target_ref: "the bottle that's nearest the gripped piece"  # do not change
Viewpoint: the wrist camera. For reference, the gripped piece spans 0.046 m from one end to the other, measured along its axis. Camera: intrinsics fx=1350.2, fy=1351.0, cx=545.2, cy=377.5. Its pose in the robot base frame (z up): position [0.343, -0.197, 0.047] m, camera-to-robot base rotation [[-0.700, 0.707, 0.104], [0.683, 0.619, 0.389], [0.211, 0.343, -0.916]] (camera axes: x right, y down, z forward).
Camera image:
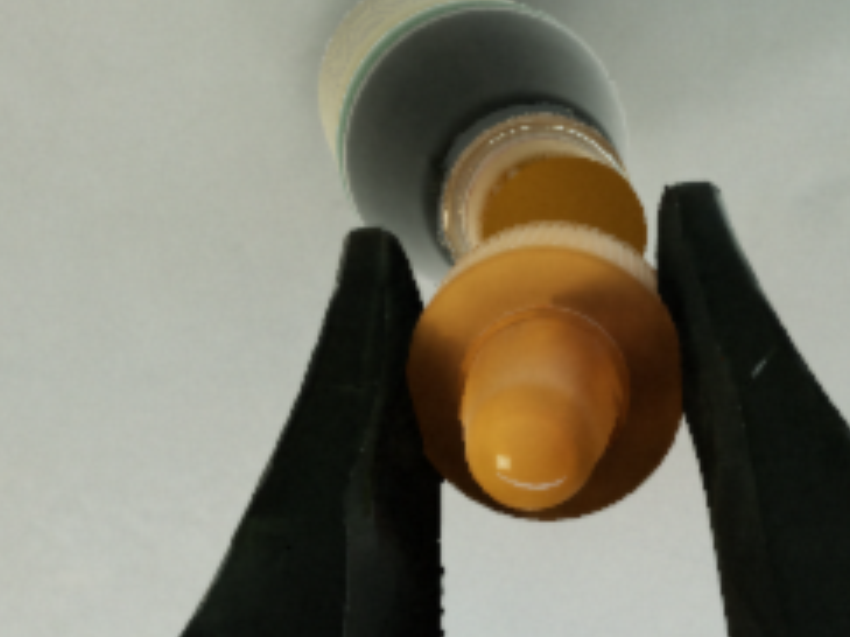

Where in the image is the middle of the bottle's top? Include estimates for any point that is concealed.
(565, 241)
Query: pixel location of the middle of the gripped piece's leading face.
(553, 351)
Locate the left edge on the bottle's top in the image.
(480, 245)
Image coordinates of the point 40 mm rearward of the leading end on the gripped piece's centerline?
(532, 440)
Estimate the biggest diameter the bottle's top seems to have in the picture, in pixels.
171 px
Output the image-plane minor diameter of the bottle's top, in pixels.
159 px
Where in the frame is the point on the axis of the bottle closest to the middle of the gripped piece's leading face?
(643, 328)
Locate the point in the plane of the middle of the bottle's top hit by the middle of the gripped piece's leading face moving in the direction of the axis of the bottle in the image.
(491, 259)
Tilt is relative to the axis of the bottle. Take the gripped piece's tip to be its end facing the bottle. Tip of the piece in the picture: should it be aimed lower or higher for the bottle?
higher
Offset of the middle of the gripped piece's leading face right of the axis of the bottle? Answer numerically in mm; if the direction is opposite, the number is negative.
-11.0
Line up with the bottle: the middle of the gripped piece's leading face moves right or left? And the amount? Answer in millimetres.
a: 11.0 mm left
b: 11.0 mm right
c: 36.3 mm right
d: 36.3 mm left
b
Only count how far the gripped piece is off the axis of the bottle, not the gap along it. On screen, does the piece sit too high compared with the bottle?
No
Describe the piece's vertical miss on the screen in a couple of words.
Too far down
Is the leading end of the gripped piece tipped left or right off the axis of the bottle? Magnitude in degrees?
Right, 15°
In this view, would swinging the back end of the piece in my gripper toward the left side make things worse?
Yes
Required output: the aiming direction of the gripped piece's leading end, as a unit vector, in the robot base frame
[-0.09, 0.28, -0.96]
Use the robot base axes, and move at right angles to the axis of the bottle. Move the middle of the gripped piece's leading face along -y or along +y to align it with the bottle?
+y
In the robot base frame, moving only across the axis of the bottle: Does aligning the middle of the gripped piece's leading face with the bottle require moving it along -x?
Yes
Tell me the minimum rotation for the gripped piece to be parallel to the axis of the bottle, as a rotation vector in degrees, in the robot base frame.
[-16, -5, 0]
